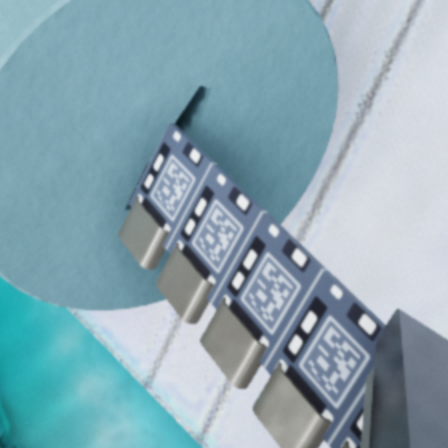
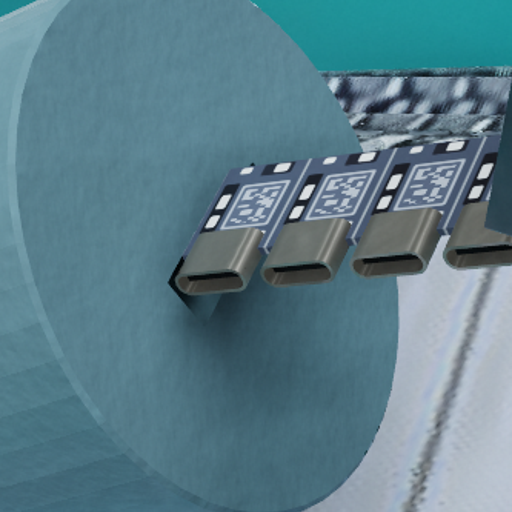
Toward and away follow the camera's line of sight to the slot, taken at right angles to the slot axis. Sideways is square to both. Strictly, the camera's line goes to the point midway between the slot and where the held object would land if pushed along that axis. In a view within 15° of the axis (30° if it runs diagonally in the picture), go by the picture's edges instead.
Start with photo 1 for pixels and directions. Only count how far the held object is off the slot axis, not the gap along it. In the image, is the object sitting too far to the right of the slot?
No
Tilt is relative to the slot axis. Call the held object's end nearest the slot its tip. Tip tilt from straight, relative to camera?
10° toward the camera.
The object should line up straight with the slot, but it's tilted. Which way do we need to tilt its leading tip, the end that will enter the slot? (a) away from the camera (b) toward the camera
a
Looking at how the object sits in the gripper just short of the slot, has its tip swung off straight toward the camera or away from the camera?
Its tip has swung 10° toward the camera.
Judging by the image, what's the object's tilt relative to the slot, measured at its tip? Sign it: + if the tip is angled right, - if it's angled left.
-7°
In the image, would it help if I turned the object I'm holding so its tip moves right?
Yes
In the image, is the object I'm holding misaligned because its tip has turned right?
No
